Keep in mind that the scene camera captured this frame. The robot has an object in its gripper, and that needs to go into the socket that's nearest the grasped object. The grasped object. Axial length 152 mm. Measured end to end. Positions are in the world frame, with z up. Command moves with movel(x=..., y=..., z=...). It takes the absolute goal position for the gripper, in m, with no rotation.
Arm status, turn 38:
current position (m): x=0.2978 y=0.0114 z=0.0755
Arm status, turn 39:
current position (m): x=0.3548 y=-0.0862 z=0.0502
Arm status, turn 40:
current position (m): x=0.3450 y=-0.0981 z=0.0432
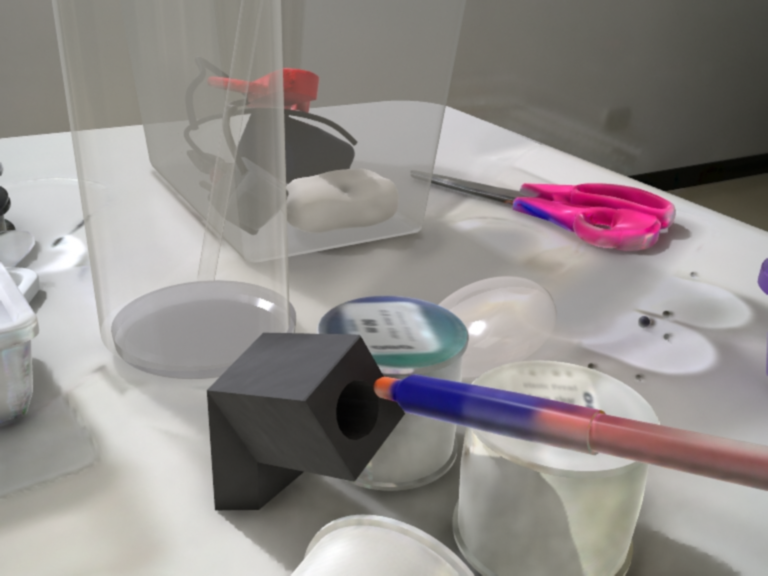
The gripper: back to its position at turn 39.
movel(x=0.3548, y=-0.0862, z=0.0502)
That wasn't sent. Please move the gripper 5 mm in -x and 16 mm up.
movel(x=0.3400, y=-0.0981, z=0.0592)
